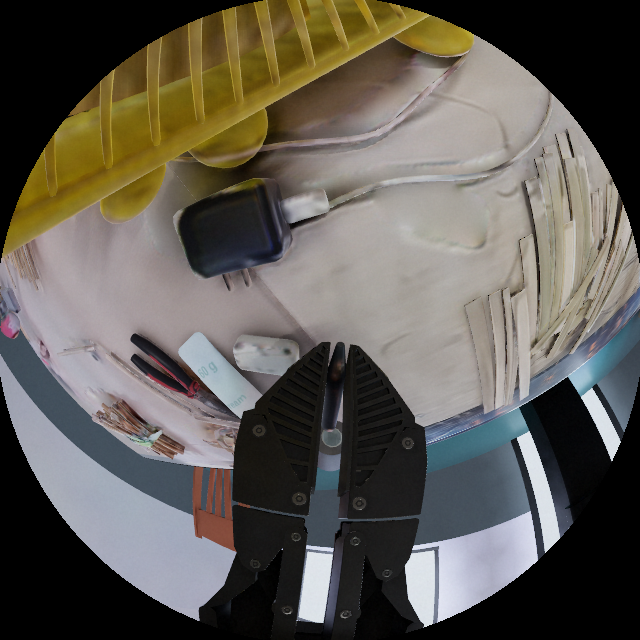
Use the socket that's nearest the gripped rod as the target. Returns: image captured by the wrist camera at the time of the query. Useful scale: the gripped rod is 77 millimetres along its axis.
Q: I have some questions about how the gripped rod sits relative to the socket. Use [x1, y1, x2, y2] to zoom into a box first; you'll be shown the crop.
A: [280, 370, 380, 470]
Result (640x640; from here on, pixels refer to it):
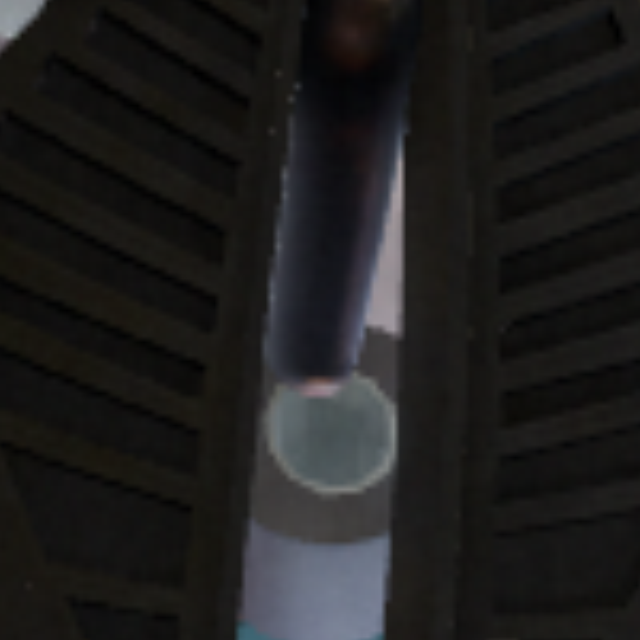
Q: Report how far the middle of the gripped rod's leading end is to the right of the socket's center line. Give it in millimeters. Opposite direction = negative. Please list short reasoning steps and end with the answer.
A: Leading end at [308, 357], socket at [332, 428]
Gap along the axis ≈ 21.6 mm
Pushed straight in, it lands at [305, 438]
Its miss has a component of 26.1 px to the left
Scale that way ≈ 8.22 px/mm
Offset = 26.1 / 8.22 = 3.2 mm
Final answer: -3.2
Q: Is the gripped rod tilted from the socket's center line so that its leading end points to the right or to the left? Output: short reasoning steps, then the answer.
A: Leading end at [308, 357]
50 mm back along its center line: [354, 73]
If it were straight, that would be at [320, 75]
The difference has a component of 33.9 px to the right
At about 11.95 px/mm, that's 33.9 / 11.95 = 2.8 mm
Its tail end leans asin(2.8 / 50) = 3° that way, so its leading end points to the left
Final answer: Left
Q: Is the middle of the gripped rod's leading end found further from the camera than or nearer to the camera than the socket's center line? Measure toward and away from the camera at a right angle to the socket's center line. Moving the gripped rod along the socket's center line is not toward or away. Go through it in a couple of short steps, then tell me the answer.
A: Leading end at [308, 357], socket at [332, 428]
Gap along the axis ≈ 21.6 mm
Pushed straight in, it lands at [305, 438]
Its miss has a component of 11.0 px nearer to the camera
Scale that way ≈ 7.1 px/mm
Offset = 11.0 / 7.1 = 1.5 mm
Final answer: Nearer
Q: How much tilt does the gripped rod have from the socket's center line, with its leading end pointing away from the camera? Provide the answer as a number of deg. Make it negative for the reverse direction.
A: -1
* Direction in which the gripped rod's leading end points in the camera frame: [-0.05, 0.82, 0.56]
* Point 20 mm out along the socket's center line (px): [337, 353]
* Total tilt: 3°
